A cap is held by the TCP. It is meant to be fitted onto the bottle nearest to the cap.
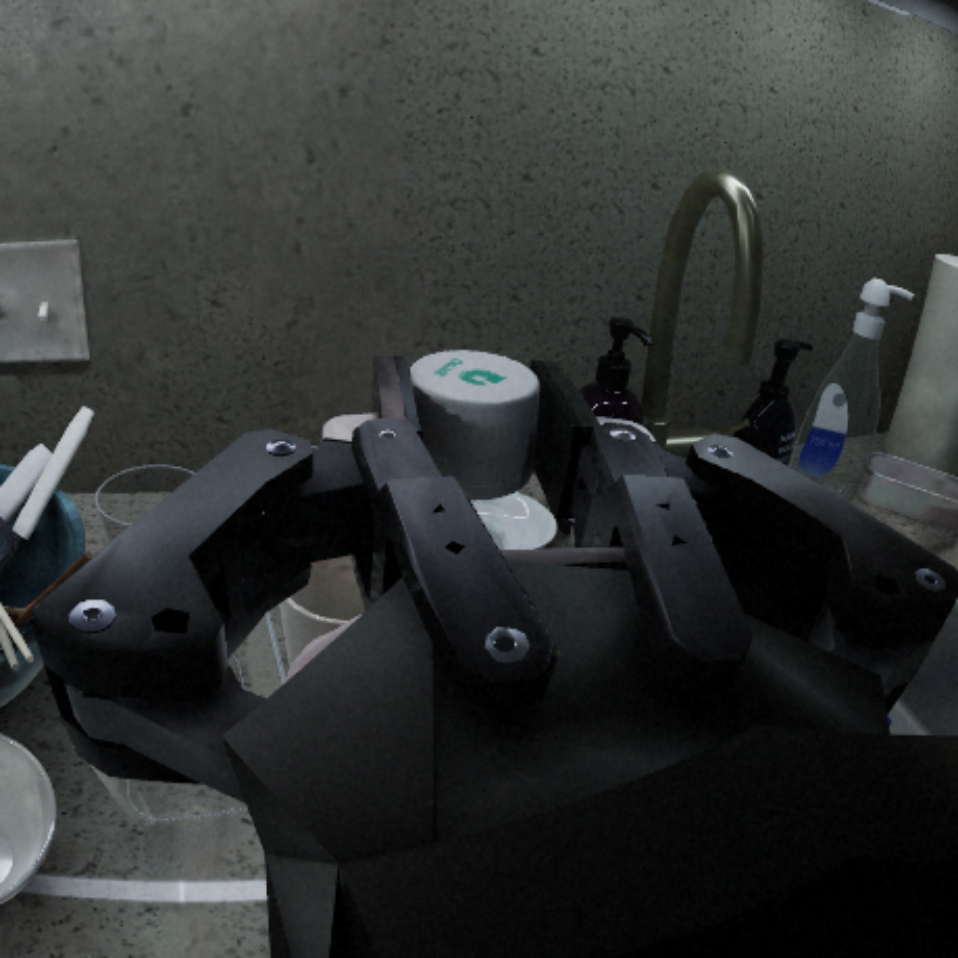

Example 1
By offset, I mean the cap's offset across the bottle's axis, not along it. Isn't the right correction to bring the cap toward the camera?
Yes
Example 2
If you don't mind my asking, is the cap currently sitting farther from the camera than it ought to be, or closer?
farther
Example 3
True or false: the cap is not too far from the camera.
False
